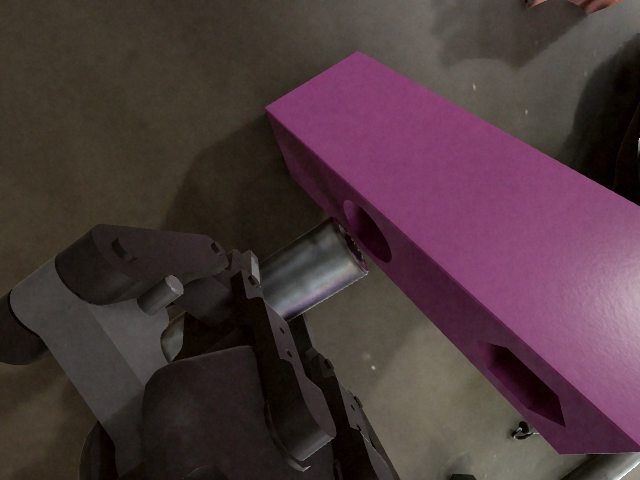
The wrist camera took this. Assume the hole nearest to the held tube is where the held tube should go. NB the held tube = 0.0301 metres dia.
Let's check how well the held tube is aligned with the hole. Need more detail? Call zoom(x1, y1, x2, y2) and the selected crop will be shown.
zoom(250, 150, 470, 370)
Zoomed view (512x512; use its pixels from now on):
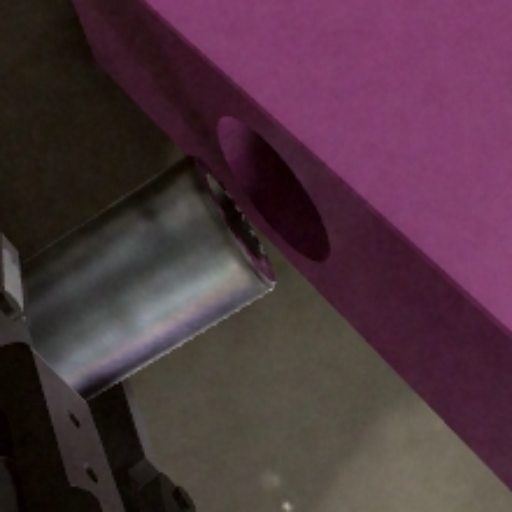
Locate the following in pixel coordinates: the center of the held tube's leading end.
(235, 218)
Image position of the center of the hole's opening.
(271, 190)
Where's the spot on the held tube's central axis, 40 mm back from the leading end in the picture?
(66, 323)
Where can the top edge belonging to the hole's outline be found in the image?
(219, 120)
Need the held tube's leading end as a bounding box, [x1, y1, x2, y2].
[191, 151, 278, 286]
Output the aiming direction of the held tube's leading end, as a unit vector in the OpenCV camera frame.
[0.83, -0.53, -0.20]
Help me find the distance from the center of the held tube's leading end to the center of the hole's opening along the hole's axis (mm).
7.6 mm
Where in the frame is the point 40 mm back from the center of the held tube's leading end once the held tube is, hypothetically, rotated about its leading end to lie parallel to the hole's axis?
(61, 344)
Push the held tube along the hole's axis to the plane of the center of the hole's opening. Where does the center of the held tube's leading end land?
(266, 195)
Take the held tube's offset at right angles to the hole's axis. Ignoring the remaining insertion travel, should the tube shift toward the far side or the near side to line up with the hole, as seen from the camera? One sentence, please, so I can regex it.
It should shift toward the near side.
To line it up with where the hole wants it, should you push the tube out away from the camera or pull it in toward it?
Pull in
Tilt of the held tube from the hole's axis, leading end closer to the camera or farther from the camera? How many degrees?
Closer, 21°
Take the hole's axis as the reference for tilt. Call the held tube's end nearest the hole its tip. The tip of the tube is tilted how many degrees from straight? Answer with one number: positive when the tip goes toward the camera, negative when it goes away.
+21°
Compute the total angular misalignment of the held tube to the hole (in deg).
21°
